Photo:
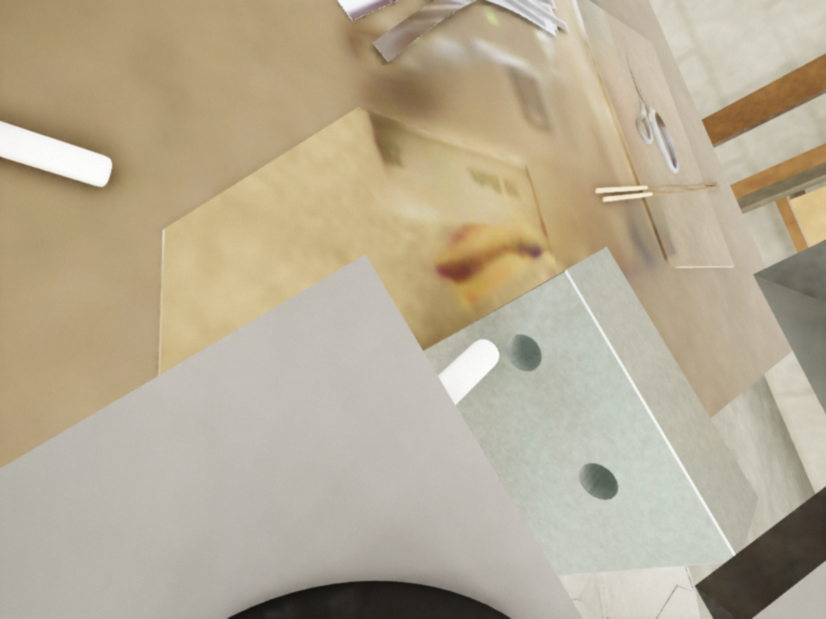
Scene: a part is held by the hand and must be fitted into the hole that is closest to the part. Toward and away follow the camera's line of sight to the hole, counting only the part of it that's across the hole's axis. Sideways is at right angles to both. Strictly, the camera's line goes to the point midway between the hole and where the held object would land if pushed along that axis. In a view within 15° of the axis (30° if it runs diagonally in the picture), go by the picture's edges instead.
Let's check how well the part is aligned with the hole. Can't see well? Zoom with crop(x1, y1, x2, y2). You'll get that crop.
crop(430, 250, 600, 420)
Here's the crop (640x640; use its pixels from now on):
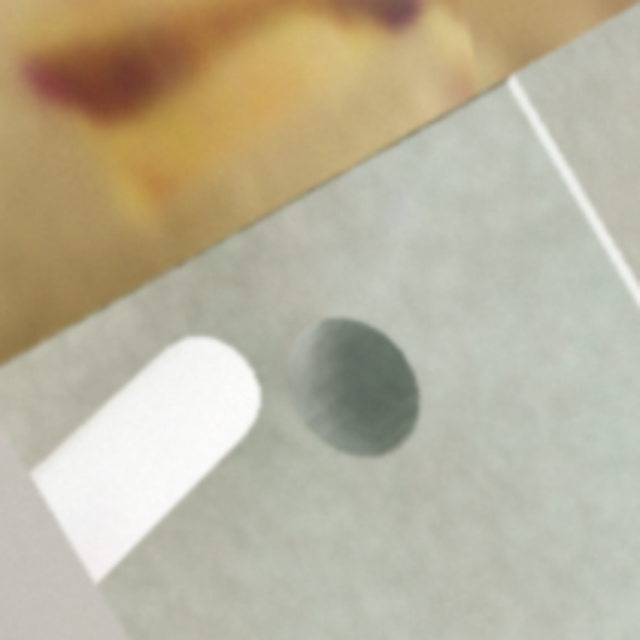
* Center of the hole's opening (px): (351, 388)
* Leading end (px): (217, 379)
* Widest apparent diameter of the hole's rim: 151 px
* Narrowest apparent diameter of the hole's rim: 119 px
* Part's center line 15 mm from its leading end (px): (142, 451)
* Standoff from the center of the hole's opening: 16.8 mm
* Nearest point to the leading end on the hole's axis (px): (275, 444)
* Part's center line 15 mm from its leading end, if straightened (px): (138, 431)
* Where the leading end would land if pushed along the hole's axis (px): (296, 327)

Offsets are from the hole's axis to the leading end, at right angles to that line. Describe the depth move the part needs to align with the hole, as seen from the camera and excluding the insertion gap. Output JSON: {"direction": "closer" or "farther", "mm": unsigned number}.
{"direction": "closer", "mm": 1.3}

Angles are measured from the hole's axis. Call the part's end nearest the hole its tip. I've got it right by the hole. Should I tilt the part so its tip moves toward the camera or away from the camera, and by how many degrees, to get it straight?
Tip away from the camera, 4°

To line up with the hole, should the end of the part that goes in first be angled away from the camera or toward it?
away

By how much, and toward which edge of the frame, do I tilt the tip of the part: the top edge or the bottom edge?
7° toward the bottom edge
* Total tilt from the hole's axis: 8 degrees
